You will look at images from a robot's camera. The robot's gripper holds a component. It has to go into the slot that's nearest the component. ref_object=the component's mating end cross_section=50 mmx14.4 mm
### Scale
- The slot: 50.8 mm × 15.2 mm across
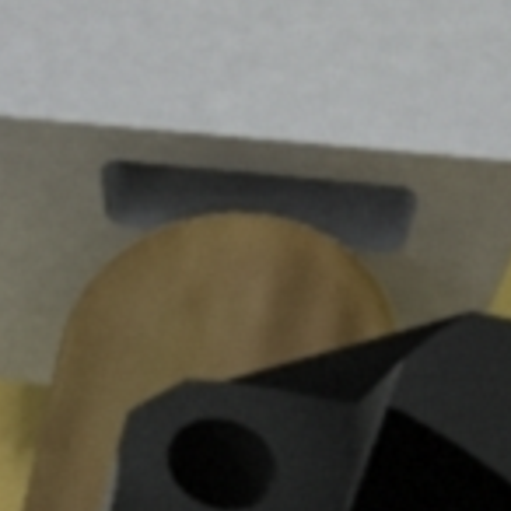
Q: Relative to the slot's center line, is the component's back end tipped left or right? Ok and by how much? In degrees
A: 0°

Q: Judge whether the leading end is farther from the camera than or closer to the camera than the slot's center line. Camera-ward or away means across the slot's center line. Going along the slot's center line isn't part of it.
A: Closer

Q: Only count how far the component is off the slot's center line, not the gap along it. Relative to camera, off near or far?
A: Near

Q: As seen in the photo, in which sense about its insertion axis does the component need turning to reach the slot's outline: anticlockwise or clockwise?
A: clockwise

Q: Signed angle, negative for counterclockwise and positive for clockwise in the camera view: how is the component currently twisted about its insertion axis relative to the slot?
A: -2°

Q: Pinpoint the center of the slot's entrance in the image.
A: (254, 207)

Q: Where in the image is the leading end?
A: (249, 237)

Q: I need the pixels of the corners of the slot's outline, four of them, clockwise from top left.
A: (99, 158), (422, 188), (402, 254), (106, 224)

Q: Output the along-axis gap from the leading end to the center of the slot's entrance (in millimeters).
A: 9.1 mm

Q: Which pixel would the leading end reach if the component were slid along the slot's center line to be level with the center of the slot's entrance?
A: (257, 190)

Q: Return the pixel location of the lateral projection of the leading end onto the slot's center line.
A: (246, 253)
